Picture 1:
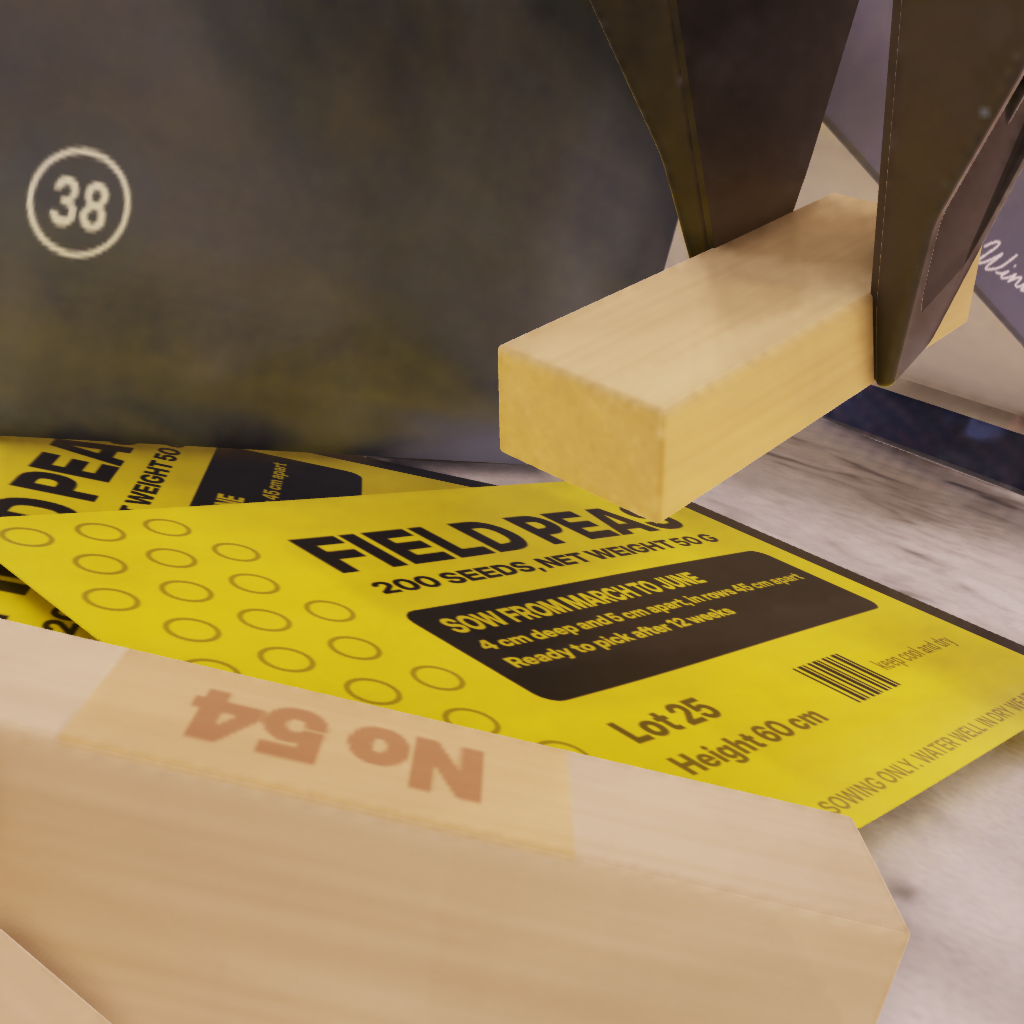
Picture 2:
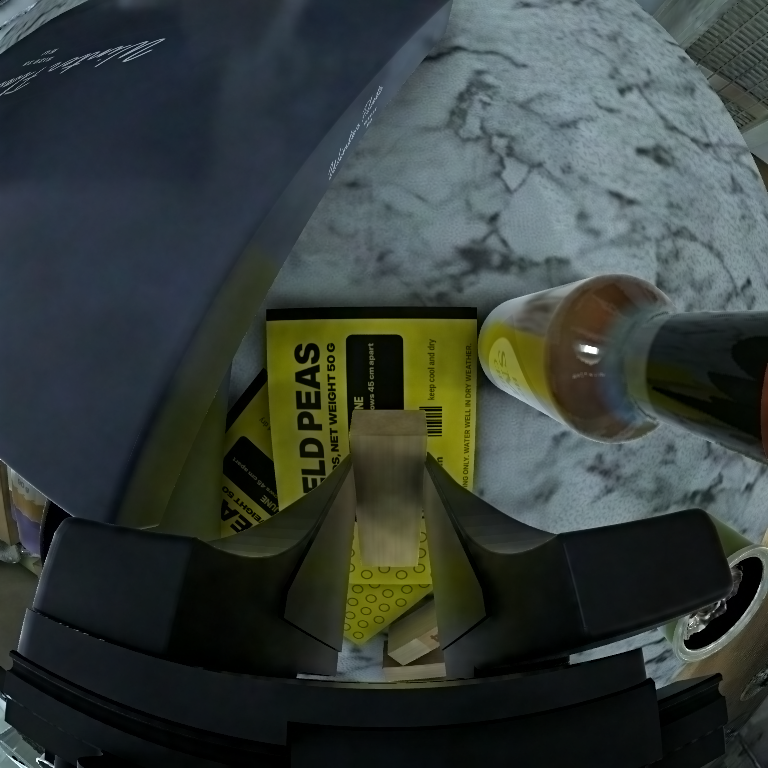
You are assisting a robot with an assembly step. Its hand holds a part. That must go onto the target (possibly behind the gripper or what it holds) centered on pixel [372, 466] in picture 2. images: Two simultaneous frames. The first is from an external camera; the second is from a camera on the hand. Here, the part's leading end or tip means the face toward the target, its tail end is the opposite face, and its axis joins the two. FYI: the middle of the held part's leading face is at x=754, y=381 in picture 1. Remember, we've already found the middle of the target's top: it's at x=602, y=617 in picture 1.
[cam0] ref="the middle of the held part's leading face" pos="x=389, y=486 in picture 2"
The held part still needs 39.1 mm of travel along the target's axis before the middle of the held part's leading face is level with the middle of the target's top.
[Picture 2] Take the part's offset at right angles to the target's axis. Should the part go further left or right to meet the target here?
left
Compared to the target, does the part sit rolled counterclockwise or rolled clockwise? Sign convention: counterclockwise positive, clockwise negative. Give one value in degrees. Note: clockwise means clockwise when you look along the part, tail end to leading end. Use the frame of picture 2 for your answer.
-1
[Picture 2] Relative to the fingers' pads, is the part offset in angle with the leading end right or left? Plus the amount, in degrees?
right, 1 degree
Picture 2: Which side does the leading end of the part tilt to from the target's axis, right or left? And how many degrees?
left, 3 degrees
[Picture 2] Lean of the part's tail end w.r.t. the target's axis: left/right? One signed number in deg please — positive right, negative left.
3
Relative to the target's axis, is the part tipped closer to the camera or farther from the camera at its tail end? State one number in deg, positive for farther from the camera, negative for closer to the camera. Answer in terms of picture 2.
22
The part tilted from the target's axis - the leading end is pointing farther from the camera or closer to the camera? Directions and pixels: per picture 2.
closer
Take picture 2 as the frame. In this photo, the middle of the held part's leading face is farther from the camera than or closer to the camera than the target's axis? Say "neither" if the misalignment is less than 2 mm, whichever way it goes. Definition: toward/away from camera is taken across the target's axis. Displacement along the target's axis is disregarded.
closer
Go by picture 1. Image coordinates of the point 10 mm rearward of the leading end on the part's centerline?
x=761, y=314
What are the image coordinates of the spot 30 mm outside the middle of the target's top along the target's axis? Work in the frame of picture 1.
x=659, y=422
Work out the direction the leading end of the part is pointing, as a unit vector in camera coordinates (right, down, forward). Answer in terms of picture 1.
[0.01, 0.84, 0.54]
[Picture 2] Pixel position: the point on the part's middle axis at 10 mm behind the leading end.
x=389, y=504
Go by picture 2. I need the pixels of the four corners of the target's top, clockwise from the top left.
x=265, y=320, x=477, y=316, x=465, y=582, x=287, y=580
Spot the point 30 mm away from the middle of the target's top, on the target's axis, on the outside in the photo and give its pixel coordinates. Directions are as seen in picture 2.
x=367, y=489
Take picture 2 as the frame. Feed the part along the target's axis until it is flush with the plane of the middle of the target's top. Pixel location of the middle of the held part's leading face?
x=391, y=456
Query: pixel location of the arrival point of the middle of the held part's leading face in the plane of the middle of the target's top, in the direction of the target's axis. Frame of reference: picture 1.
x=675, y=639
